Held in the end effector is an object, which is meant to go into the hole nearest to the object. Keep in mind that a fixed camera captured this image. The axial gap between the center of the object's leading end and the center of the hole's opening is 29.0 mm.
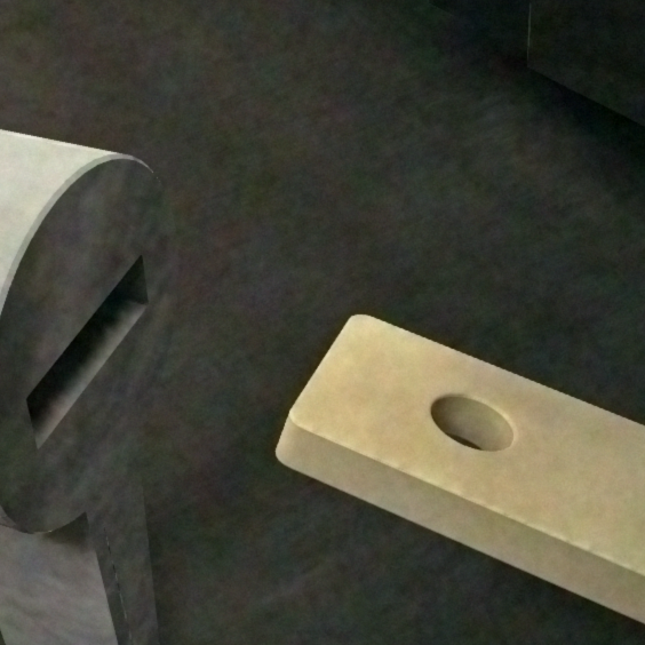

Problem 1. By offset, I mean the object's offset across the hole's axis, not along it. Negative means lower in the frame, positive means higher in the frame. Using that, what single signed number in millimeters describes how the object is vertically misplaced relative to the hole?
+3.4 mm
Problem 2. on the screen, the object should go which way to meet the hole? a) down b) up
a
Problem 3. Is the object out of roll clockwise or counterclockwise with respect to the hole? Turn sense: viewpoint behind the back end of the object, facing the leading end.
Clockwise
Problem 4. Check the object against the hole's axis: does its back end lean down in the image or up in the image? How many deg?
Down, 8°
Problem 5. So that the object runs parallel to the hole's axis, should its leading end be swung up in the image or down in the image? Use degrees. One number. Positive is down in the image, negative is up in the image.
8
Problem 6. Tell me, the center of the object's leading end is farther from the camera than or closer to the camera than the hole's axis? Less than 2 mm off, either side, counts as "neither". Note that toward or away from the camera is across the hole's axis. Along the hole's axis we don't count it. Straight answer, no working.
neither
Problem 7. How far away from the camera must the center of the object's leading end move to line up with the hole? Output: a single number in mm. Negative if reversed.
-1.4
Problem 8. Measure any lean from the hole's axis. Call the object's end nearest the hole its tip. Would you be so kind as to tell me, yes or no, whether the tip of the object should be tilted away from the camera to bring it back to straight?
Yes
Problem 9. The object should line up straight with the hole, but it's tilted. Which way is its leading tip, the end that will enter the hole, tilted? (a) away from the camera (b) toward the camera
b
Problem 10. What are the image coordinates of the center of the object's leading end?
(311, 380)
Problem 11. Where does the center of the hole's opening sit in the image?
(91, 348)
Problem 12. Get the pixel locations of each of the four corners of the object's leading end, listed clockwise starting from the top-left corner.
(349, 308), (334, 348), (269, 459), (285, 417)
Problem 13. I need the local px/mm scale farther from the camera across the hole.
3.4
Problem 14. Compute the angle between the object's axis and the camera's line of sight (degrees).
85°
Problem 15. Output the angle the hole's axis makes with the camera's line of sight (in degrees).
64°
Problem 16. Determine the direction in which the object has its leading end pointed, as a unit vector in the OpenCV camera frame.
[-0.89, -0.39, 0.24]
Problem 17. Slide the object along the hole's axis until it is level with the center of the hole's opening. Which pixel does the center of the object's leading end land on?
(103, 324)
